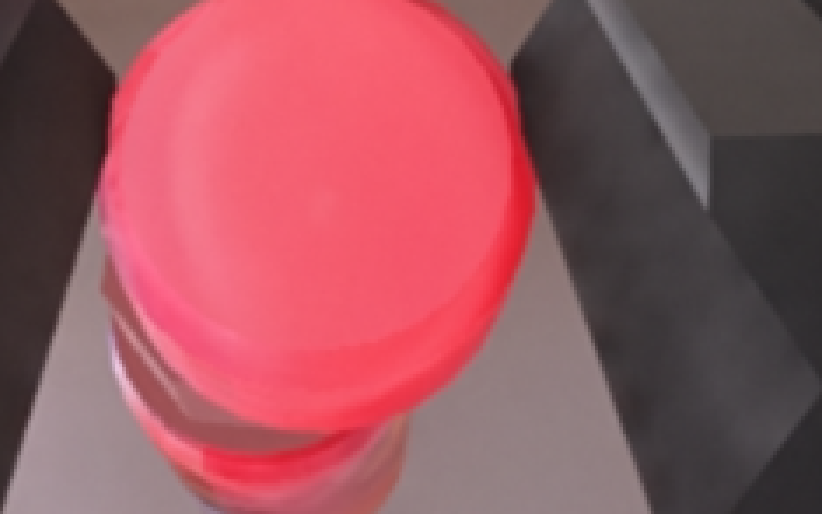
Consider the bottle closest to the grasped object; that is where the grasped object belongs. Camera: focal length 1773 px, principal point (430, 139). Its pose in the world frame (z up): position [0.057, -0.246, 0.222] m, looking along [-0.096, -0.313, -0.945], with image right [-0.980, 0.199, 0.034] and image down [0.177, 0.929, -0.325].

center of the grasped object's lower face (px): (320, 238)
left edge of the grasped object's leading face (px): (125, 270)
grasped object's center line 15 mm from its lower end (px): (318, 178)
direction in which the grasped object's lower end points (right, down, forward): [-0.05, 0.32, 0.95]
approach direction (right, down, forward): [-0.03, 0.33, 0.94]
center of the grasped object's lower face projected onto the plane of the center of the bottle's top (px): (322, 268)
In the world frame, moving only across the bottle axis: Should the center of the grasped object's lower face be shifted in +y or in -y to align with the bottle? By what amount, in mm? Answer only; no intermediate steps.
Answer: -y, 2.6 mm
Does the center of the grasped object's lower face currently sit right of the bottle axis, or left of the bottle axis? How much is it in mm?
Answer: right, 5.6 mm
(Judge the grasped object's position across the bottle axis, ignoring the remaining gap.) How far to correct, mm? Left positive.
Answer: 5.6 mm
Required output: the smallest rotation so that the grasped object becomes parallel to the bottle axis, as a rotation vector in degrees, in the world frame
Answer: [1, 1, 0]
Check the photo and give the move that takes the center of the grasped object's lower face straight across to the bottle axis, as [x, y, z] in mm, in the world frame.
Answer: [5.5, -2.6, 0.0]
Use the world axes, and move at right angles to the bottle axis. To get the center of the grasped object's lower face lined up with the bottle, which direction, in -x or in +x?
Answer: +x
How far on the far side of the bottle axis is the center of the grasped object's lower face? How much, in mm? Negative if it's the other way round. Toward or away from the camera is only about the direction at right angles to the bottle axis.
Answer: -2.5
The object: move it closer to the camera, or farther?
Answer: Farther
